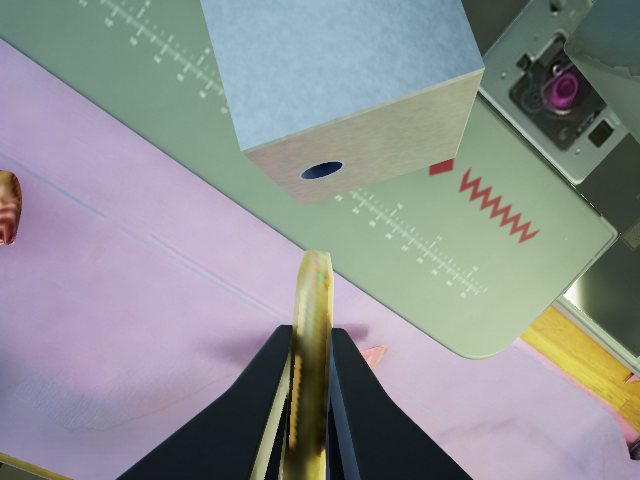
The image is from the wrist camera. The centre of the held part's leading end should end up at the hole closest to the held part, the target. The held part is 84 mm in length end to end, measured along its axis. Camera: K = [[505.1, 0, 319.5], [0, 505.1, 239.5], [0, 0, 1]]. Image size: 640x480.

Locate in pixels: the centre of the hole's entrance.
[321, 170]
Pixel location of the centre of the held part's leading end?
[317, 248]
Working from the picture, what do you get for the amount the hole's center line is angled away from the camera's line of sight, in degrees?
73
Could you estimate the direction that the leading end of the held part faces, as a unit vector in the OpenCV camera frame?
[0.06, -0.99, 0.16]
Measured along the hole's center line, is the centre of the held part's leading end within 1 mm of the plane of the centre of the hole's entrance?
No
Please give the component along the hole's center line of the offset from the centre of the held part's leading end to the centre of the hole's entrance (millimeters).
18
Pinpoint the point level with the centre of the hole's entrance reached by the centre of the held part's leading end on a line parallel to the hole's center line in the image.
[296, 177]
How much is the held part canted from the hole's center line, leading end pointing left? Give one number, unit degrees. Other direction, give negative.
-19
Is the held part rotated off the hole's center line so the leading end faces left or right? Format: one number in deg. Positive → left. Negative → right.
-19
